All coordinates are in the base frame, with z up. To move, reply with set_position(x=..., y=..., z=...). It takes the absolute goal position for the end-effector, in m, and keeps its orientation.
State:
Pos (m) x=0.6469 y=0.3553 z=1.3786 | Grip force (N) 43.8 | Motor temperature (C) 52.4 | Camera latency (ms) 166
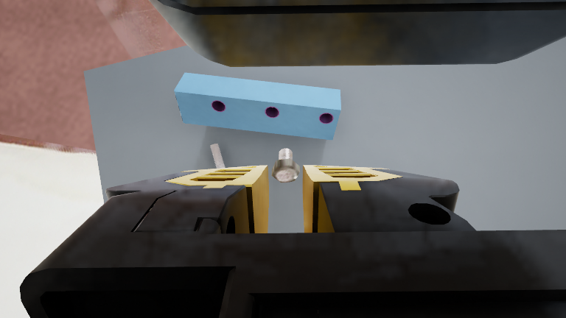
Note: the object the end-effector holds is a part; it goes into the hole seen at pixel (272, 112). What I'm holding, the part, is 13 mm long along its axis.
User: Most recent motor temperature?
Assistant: 52.4 C
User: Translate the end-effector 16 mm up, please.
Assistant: set_position(x=0.6469, y=0.3553, z=1.3946)
